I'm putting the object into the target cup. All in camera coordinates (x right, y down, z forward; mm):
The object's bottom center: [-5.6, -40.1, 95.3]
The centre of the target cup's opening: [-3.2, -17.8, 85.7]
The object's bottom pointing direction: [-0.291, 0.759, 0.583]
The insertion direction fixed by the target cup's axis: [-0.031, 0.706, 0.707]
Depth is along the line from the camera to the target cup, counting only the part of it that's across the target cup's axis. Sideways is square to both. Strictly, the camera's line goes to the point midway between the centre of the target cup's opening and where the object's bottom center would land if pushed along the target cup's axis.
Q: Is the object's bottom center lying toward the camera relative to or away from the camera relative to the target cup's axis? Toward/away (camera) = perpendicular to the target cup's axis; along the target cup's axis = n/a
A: away

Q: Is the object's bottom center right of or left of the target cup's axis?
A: left

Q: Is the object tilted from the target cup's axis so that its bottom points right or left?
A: left

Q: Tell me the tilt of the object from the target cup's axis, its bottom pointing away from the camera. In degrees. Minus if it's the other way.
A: -7
